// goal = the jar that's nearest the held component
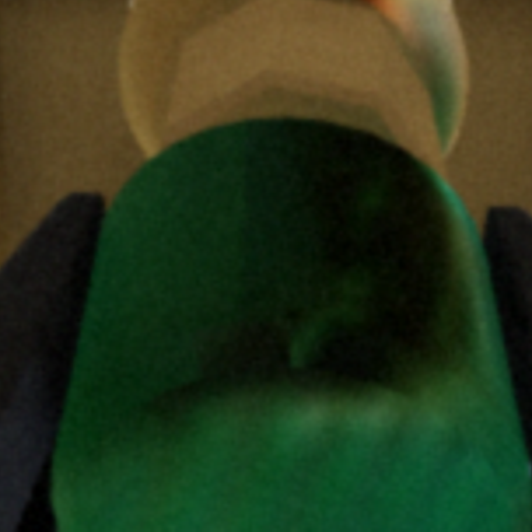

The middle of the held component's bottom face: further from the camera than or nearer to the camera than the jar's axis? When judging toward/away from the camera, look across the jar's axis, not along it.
further
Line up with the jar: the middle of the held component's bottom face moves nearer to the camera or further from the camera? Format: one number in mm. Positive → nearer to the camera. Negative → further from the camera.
1.7
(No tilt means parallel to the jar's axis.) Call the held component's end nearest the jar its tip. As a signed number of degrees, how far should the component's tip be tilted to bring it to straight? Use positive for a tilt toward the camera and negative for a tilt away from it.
-8°
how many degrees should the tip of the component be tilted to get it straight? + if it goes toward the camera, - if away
-8°
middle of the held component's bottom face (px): [290, 279]
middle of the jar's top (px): [294, 214]
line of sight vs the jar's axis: 31°
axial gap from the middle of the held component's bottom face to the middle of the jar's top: 6.9 mm
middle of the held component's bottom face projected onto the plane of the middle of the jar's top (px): [291, 232]
